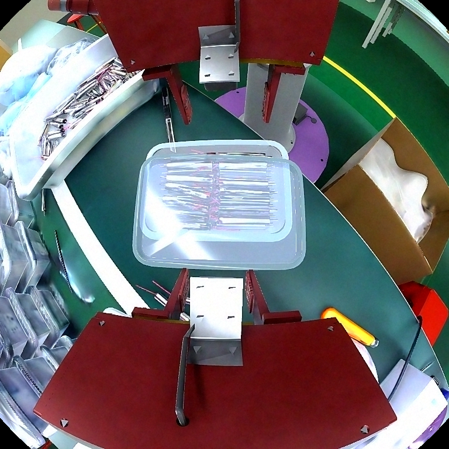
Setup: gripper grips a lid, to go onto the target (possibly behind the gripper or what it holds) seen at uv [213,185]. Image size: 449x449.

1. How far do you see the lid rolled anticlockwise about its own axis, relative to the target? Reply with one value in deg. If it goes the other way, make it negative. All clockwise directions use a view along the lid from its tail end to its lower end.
0

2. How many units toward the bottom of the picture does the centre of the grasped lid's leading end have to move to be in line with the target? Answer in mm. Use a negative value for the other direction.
-30.8

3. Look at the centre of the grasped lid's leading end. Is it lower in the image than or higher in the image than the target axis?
lower

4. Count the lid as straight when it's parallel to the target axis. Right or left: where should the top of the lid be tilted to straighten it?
left

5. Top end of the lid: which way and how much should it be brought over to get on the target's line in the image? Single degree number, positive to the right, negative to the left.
-6°

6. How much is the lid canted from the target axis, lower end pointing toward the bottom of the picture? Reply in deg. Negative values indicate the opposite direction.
1
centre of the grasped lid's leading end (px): [220, 210]
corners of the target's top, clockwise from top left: [147, 144], [286, 140], [292, 240], [138, 238]
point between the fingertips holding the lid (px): [217, 278]
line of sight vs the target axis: 19°
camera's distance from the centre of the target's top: 23.2 cm
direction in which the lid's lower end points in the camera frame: [-0.03, 0.14, 0.99]

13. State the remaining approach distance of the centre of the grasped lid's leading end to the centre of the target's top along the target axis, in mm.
Can't tell exactly at this size: roughly 0 to 17 mm. A closer look would help.
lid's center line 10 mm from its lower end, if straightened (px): [219, 208]
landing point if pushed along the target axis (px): [221, 212]
